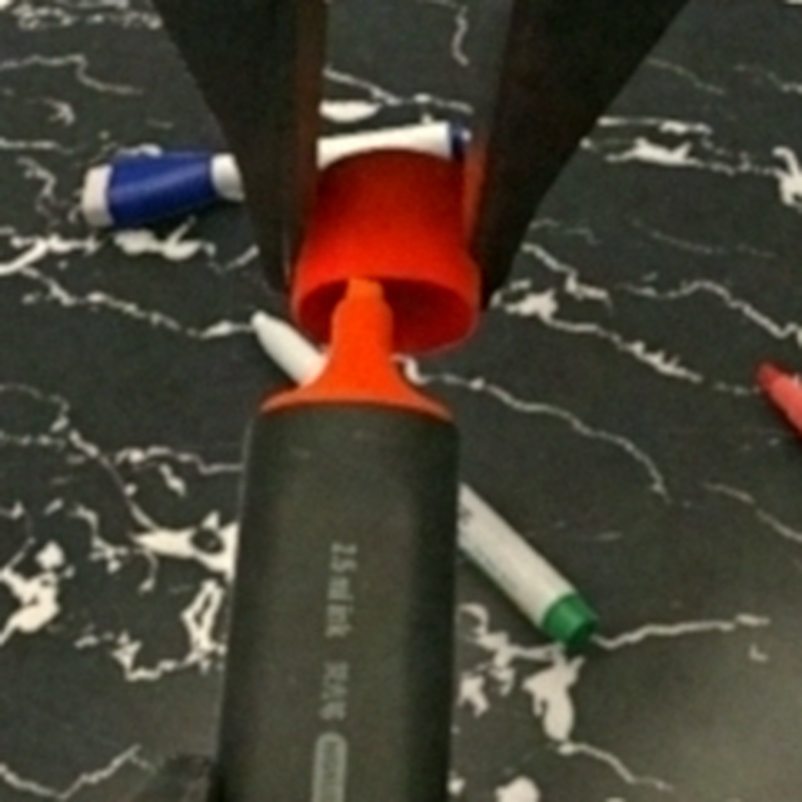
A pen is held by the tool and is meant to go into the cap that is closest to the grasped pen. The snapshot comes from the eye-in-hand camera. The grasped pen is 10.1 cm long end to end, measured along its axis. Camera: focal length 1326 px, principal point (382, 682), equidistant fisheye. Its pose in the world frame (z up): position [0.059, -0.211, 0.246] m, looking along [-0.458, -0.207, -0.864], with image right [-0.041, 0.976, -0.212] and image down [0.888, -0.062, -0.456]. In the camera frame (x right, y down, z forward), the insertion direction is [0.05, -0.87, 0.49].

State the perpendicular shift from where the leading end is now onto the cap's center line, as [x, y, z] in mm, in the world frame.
[0.4, 0.3, -10.5]
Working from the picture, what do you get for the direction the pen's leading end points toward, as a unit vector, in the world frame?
[-1.00, 0.01, 0.04]
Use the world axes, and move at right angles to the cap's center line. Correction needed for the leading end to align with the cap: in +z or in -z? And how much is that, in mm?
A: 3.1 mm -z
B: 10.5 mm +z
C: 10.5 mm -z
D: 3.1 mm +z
C
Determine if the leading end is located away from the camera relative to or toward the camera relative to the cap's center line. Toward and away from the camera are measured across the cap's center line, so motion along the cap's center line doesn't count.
Toward
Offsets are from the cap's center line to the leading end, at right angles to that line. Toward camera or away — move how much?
10.1 mm away from the camera.
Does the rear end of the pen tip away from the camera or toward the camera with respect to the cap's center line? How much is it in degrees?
5° away
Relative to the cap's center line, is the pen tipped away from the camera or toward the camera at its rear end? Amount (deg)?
5° away
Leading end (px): (365, 278)
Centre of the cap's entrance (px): (384, 316)
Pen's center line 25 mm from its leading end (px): (355, 422)
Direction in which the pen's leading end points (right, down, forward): [0.05, -0.91, 0.42]
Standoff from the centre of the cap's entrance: 2.9 mm
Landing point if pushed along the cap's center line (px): (366, 264)
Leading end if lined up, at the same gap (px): (383, 330)
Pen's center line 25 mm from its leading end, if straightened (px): (354, 413)
